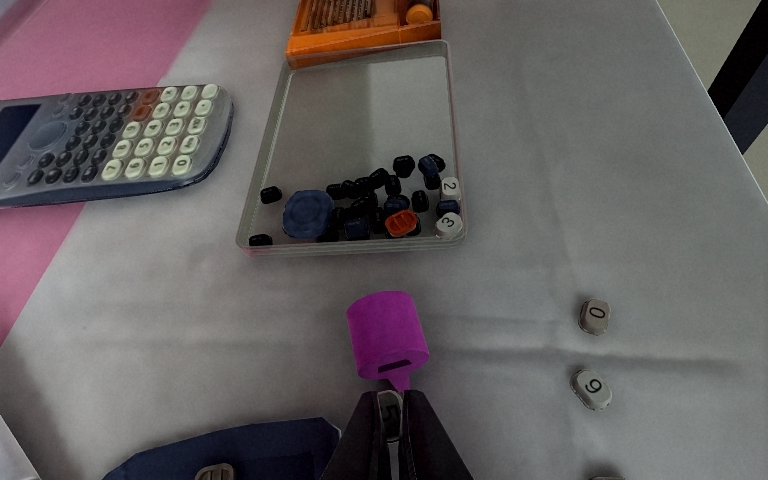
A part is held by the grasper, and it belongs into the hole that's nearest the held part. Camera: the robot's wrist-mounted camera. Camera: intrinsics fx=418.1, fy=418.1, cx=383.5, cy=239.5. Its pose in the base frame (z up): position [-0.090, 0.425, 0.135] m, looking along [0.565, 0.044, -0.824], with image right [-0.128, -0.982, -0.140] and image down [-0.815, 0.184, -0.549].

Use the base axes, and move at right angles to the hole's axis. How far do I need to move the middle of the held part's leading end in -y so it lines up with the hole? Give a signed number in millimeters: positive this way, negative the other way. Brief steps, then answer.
Move right ≈ 3.9 mm, along [0.10, -0.99, -0.06]
Move away from the camera ≈ 3.5 mm, along [-0.01, 0.06, -1.00]
y: 3.9 × -0.99 + 3.5 × 0.06 = -3.7 mm
So: +3.7
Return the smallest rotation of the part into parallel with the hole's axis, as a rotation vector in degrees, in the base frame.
[0, 2, 0]
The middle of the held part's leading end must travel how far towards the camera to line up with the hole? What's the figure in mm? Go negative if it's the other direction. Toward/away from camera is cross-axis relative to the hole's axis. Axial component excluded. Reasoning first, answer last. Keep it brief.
Leading end at (383, 389), hole at (394, 365)
Gap along the axis ≈ 6.2 mm
Pushed straight in, it lands at (377, 365)
Its miss has a component of 4.5 px towards the camera
Scale that way ≈ 1.29 px/mm
Offset = 4.5 / 1.29 = 3.5 mm
So: -3.5
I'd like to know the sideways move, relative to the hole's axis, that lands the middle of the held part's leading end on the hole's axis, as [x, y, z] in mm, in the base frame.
[0.4, -3.7, -3.7]
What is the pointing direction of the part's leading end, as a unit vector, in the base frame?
[1.00, 0.09, 0.03]
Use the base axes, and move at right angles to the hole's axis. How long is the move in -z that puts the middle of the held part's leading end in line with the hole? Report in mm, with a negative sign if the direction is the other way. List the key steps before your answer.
Move right ≈ 3.9 mm, along [0.10, -0.99, -0.06]
Move away from the camera ≈ 3.5 mm, along [-0.01, 0.06, -1.00]
z: 3.9 × -0.06 + 3.5 × -1.0 = -3.7 mm
So: +3.7
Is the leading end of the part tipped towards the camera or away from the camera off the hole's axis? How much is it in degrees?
Towards, 2 degrees
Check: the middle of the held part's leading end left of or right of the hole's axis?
Left
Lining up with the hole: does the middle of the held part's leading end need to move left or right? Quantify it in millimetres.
Right, 3.9 mm
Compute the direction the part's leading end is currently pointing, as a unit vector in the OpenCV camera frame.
[-0.22, -0.81, 0.54]
